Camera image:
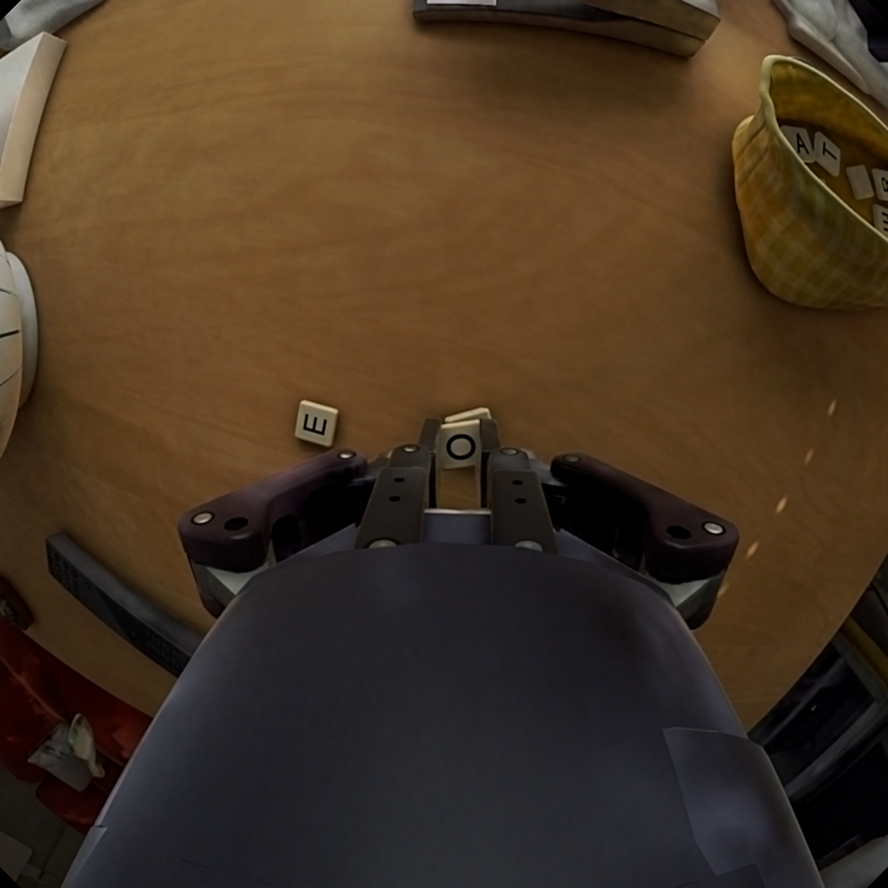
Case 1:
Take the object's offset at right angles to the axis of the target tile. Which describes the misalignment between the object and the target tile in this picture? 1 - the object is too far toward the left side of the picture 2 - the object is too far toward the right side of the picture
1

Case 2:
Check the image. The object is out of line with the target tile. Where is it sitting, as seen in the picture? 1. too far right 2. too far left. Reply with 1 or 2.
2

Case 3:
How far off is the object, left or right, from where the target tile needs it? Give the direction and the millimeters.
5.3 mm left

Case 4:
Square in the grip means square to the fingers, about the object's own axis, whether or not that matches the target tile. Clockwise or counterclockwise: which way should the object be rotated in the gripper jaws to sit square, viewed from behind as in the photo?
Clockwise

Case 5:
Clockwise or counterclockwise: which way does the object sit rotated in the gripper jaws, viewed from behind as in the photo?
Counterclockwise

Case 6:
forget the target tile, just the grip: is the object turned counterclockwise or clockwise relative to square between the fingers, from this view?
counterclockwise

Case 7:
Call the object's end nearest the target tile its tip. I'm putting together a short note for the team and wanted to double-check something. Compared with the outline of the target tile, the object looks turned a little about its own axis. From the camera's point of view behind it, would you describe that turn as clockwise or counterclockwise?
Clockwise

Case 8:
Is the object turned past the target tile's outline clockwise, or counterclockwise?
clockwise

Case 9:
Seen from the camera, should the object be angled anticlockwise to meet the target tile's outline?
Yes
